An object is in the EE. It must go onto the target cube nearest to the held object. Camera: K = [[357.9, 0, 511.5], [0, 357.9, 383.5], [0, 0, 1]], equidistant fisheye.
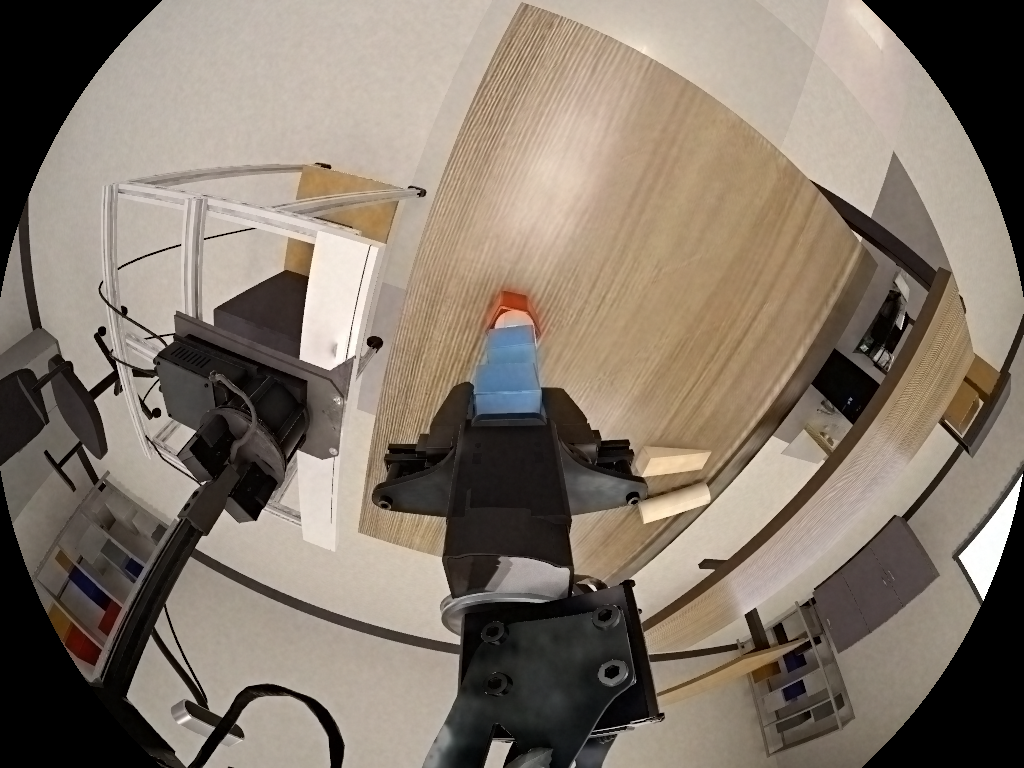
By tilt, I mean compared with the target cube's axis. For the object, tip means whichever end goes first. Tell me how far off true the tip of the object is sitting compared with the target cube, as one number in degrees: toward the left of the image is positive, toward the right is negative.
3°
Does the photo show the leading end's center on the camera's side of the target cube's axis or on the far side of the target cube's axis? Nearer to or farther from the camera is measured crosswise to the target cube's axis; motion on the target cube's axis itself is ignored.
Camera's side
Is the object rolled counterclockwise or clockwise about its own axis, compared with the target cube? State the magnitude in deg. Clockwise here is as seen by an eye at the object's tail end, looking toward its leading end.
Clockwise, 7 deg
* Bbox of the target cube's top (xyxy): [485, 342, 540, 392]
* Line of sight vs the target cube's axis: 29 deg
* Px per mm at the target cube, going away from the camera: 1.5
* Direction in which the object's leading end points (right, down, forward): [-0.05, -0.48, 0.87]
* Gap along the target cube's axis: 25 mm
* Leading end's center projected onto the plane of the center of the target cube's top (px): [507, 366]
